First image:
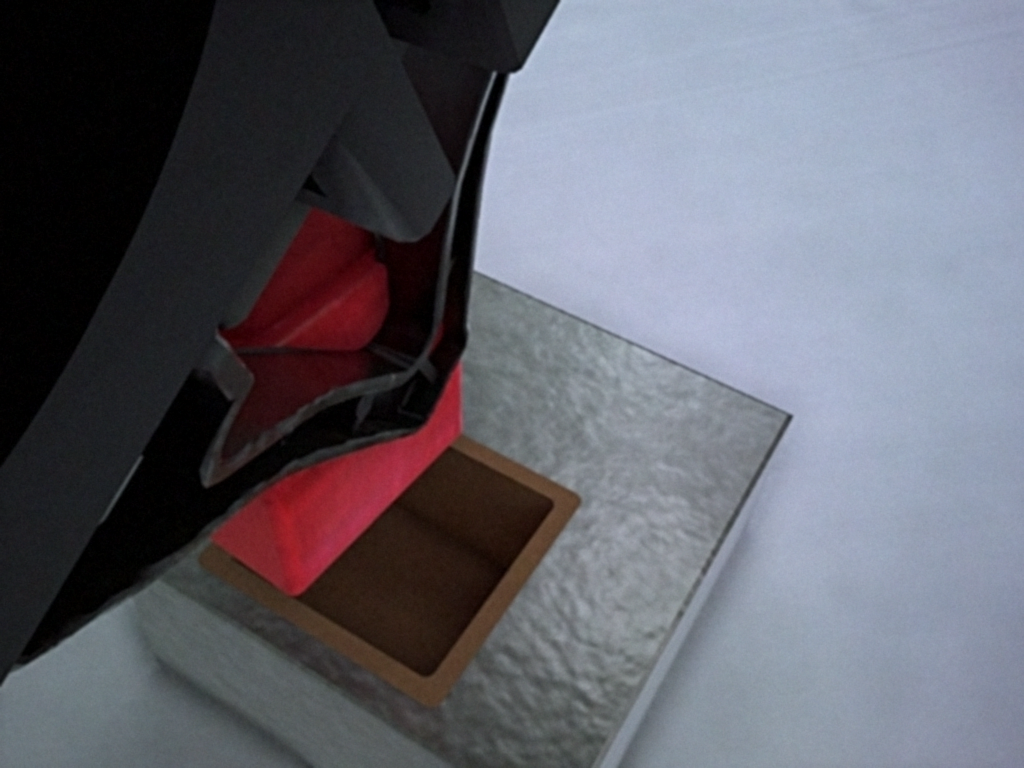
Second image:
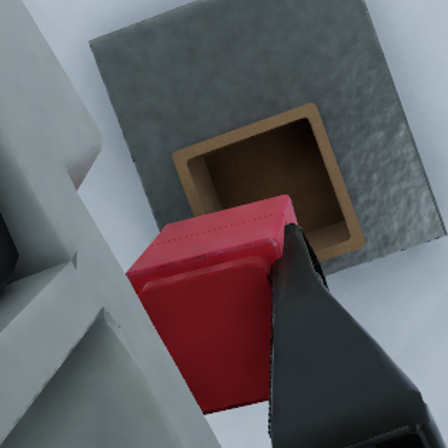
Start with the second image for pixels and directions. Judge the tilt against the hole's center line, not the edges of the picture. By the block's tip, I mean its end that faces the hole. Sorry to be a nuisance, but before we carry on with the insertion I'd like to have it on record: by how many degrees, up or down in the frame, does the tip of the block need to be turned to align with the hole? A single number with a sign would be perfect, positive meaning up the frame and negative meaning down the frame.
-2°
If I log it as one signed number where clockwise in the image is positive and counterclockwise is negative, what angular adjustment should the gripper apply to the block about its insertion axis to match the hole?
-5°
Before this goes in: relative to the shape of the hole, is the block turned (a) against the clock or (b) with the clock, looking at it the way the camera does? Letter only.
b
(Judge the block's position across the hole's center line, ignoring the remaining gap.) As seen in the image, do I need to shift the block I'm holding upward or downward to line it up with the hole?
upward
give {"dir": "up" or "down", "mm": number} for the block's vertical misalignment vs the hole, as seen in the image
{"dir": "down", "mm": 12.9}
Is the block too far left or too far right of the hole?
left
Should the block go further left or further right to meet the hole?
right
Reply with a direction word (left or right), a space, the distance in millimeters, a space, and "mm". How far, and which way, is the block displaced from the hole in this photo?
left 4.3 mm
